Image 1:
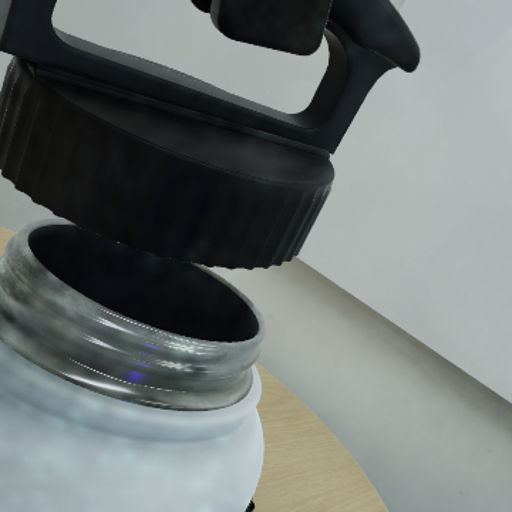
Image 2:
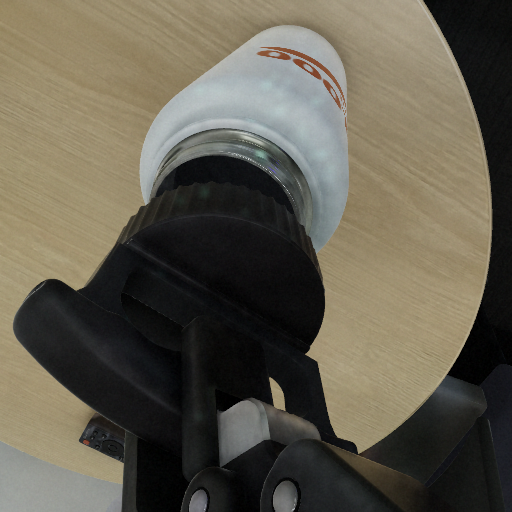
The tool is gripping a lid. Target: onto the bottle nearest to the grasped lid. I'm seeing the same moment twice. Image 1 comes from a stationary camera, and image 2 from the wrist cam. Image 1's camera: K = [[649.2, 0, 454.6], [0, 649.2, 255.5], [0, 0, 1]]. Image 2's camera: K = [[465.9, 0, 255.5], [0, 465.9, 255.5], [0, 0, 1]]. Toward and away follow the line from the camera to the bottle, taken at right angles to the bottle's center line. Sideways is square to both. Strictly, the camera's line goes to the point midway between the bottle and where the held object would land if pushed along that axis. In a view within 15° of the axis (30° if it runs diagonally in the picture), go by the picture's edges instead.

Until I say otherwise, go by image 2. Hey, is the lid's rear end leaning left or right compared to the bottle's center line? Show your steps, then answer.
Leading end at (216,273)
20 mm back along its center line: (213,311)
If it were straight, that would be at (201,309)
The difference has a component of 12.3 px right
At about 3.32 px/mm, that's 12.3 / 3.32 = 3.7 mm
Its rear end leans asin(3.7 / 20) = 11° that way, so its leading end points left
Answer: Right

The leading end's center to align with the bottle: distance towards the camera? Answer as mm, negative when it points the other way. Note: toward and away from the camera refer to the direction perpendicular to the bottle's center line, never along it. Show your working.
Image 2: leading end at (216,273), bottle at (223,226)
Image 1: leading end at (162,192), bottle at (155,279)
Let g be the gap along the axis, d the offset away from image 2's camera, and s the offset to the right in image 2
s ≈ 4.4 mm
In image 2 it looks 15.1 mm out along the axis: 0.51 g + 0.86 d - 0.02 s = 15.1
In image 1 it looks 18.5 mm out along the axis: 0.95 g + 0.23 d - 0.23 s = 18.5
Solving: g = 19.0 mm, d = 6.4 mm
Answer: 6.4

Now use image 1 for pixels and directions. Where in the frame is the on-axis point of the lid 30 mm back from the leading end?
(207,72)

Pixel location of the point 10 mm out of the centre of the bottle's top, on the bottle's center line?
(175,242)

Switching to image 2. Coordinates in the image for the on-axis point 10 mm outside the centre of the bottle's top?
(216,240)

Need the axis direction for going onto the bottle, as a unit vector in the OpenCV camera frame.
[0.16, -0.52, 0.84]

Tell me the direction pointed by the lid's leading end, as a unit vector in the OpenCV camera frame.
[-0.03, -0.55, 0.83]

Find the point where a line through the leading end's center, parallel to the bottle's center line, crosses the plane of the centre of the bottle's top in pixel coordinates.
(228,244)

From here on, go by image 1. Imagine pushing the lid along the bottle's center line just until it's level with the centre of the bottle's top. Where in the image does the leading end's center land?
(124,263)
